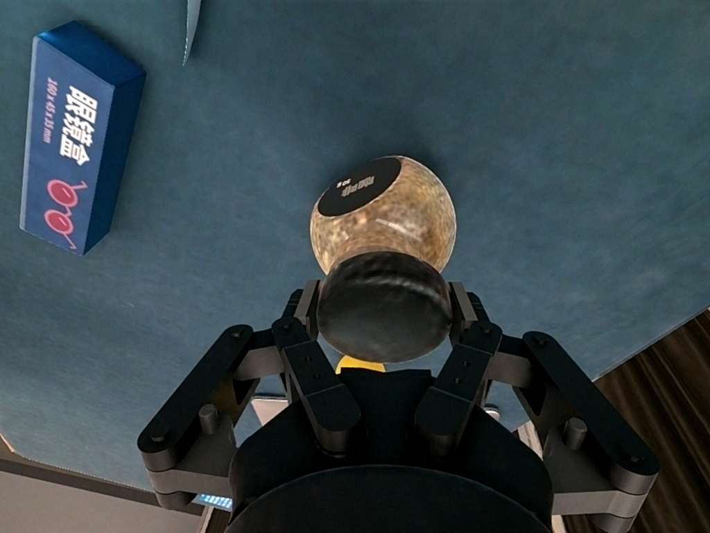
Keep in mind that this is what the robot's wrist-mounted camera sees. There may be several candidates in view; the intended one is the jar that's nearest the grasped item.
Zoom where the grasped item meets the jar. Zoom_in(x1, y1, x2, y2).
zoom_in(290, 180, 480, 370)
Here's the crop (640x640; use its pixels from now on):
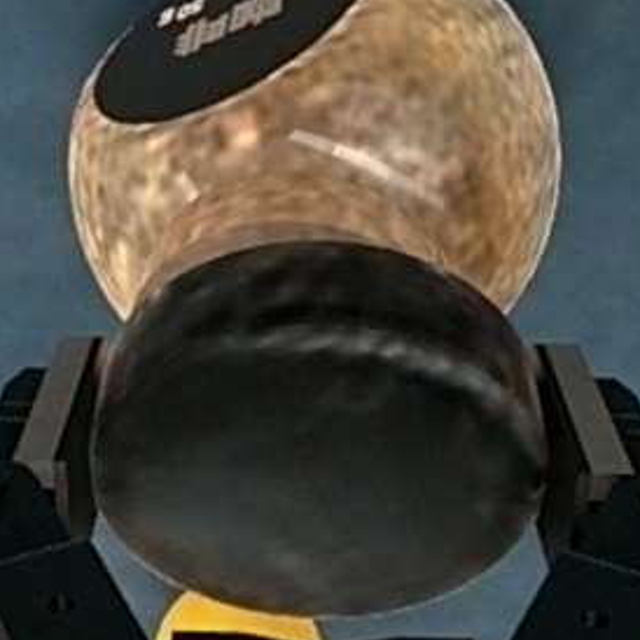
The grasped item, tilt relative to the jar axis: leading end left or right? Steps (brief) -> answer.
Leading end at (315, 406)
10 mm back along its center line: (315, 456)
If it were straight, that would be at (311, 455)
The difference has a component of 4.0 px right
At about 6.96 px/mm, that's 4.0 / 6.96 = 0.6 mm
Its rear end leans asin(0.6 / 10) = 3° that way, so its leading end points left
=> Left
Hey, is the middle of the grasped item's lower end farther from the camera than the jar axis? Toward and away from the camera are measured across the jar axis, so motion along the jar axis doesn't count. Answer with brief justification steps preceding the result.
Leading end at (315, 406), jar at (292, 354)
Gap along the axis ≈ 15.6 mm
Pushed straight on, it lands at (320, 337)
Its miss has a component of 20.2 px closer to the camera
Scale that way ≈ 4.59 px/mm
Offset = 20.2 / 4.59 = 4.4 mm
=> No
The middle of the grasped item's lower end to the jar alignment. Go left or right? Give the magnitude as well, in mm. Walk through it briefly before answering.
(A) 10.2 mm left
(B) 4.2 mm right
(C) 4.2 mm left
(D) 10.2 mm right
Leading end at (315, 406), jar at (292, 354)
Gap along the axis ≈ 15.6 mm
Pushed straight on, it lands at (320, 337)
Its miss has a component of 26.4 px right
Scale that way ≈ 6.23 px/mm
Offset = 26.4 / 6.23 = 4.2 mm
=> C
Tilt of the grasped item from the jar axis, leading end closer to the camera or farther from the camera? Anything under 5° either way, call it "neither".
neither
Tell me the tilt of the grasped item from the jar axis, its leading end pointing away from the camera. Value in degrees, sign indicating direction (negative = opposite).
-1
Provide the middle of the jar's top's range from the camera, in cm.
20.3 cm
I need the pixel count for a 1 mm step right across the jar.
6.2
